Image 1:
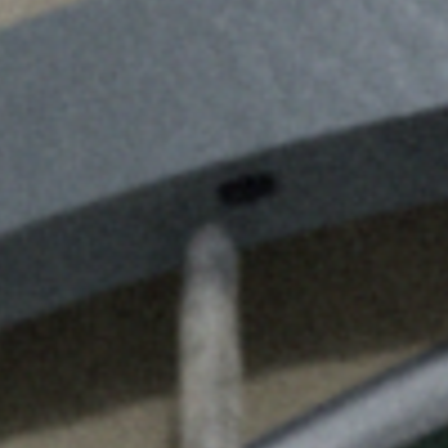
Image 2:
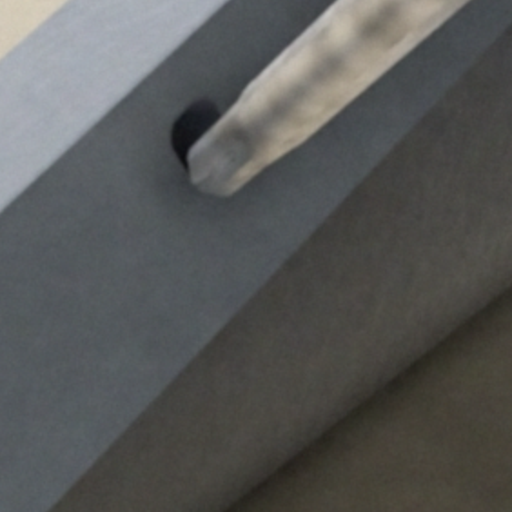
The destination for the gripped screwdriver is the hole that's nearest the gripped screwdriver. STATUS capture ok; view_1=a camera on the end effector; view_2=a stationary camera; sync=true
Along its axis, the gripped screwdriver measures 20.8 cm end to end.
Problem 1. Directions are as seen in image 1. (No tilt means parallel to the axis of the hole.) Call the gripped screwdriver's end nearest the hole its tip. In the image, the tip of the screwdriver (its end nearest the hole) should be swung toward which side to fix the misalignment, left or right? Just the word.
left
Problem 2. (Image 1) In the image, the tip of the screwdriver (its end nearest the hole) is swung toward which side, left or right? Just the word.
right
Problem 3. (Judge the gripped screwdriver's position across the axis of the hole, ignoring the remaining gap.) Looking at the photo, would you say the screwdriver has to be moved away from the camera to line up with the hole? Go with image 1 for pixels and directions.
No
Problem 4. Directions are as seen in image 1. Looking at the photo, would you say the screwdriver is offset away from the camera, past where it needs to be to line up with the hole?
Yes
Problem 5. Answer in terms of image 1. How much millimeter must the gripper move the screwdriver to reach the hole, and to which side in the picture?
5 mm to the right
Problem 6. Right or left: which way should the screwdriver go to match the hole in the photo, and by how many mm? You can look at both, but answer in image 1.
Right, 5 mm
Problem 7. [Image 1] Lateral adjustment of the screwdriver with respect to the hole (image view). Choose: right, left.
Right
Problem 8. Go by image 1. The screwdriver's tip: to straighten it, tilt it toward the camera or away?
Toward, by 22°.
